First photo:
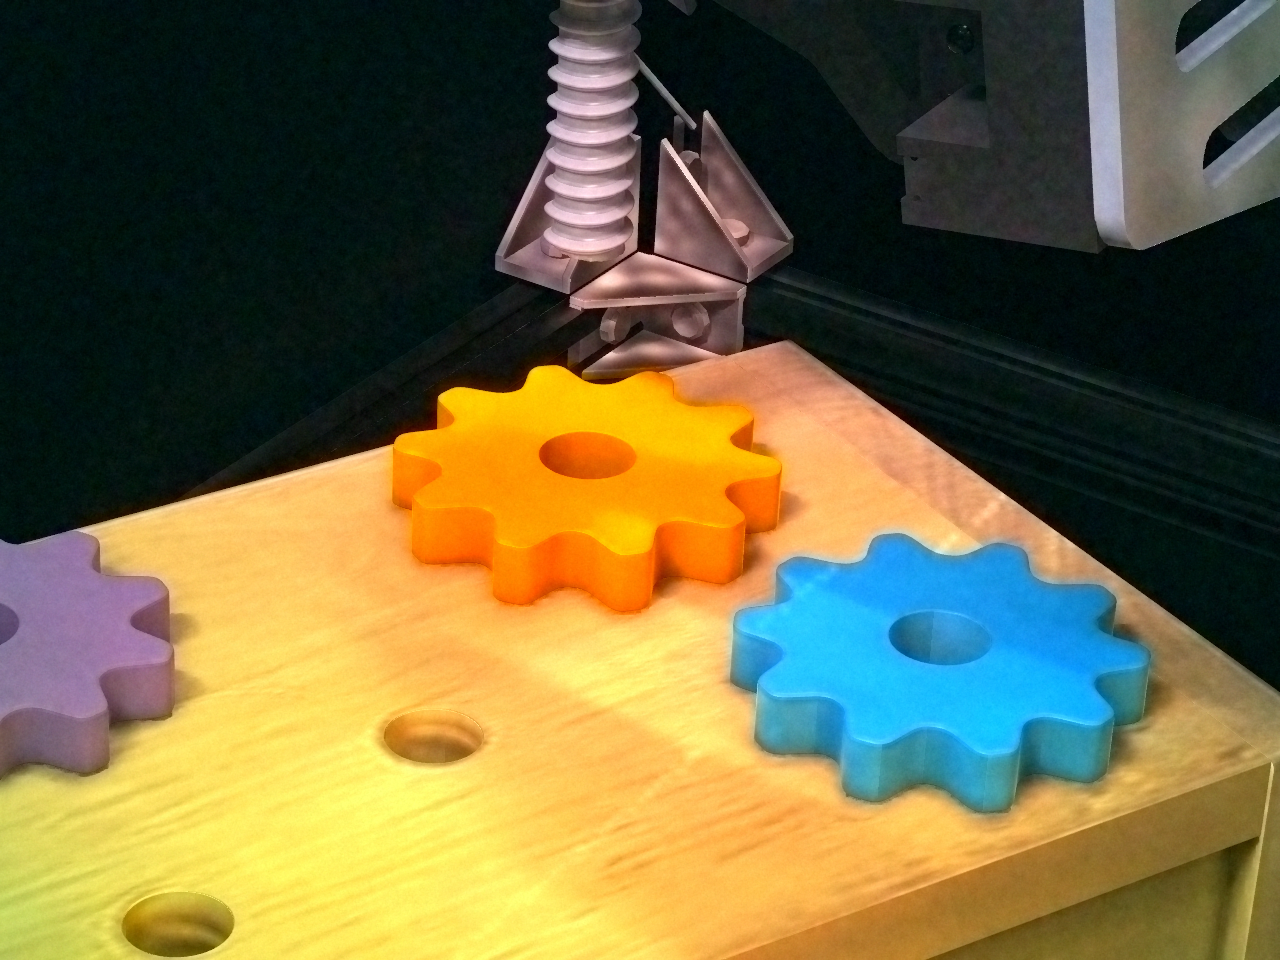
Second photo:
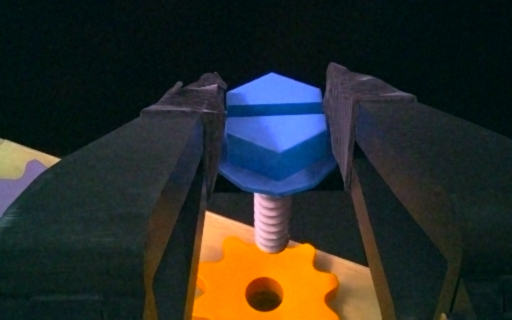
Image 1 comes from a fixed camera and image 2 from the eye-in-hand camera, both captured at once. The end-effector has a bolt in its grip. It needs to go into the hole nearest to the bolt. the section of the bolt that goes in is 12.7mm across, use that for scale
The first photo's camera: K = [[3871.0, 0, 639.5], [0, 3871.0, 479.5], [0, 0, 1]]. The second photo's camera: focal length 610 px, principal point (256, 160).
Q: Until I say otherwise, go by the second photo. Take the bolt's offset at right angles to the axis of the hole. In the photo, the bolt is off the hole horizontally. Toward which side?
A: The right side
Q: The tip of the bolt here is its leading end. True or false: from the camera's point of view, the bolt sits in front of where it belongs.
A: False
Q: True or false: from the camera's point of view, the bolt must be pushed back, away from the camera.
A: False
